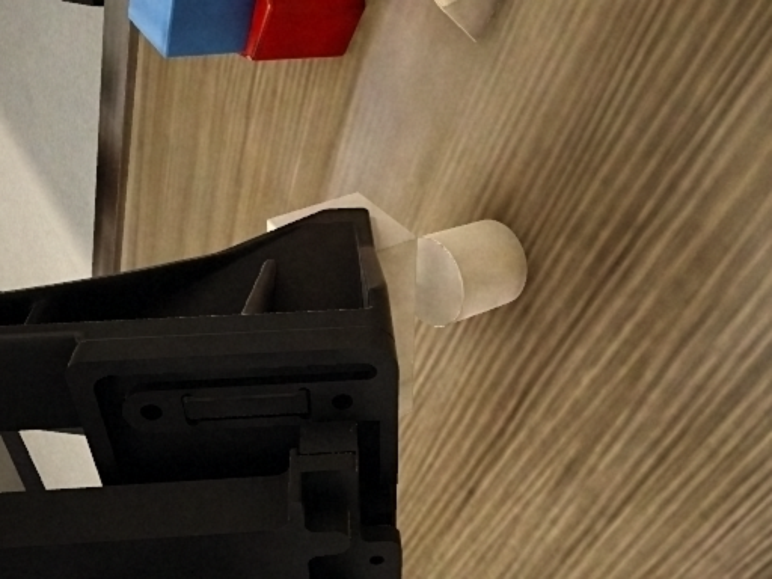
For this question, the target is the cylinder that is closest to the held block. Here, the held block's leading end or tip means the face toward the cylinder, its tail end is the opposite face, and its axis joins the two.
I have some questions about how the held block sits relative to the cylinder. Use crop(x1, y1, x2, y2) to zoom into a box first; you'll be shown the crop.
crop(290, 170, 610, 490)
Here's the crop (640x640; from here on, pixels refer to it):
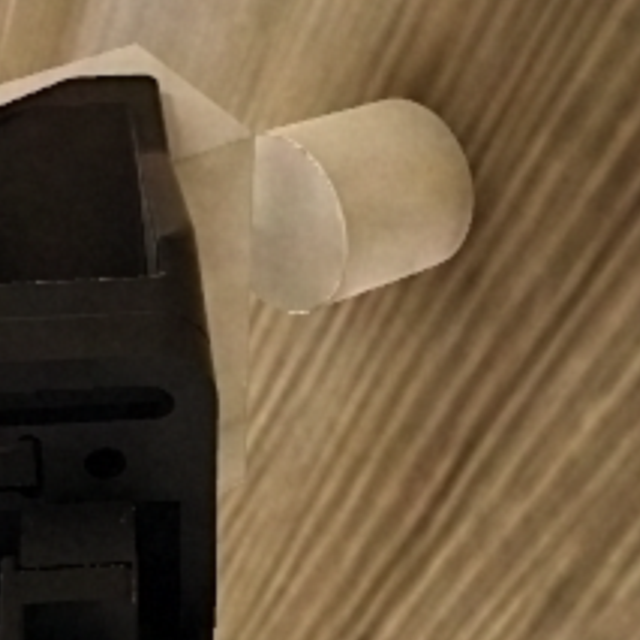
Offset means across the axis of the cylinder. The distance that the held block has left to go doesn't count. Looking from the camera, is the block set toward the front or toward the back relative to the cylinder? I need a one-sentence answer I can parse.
It is set toward the front.
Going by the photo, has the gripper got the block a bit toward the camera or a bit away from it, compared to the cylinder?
A bit toward the camera, 2 mm.
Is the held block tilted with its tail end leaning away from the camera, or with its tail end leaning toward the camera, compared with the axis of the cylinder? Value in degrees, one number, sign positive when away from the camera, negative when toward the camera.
12
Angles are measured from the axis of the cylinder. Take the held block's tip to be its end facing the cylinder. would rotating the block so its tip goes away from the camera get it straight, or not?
yes
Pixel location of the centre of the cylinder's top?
(276, 224)
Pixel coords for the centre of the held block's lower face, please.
(193, 270)
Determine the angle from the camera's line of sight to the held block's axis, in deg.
64°
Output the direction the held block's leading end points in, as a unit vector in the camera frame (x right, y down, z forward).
[0.84, -0.32, 0.44]
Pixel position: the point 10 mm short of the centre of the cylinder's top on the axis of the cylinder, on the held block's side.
(229, 240)
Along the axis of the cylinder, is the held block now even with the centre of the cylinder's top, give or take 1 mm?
no
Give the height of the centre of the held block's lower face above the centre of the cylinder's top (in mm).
20 mm
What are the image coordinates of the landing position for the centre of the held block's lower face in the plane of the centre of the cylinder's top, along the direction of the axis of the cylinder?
(291, 237)
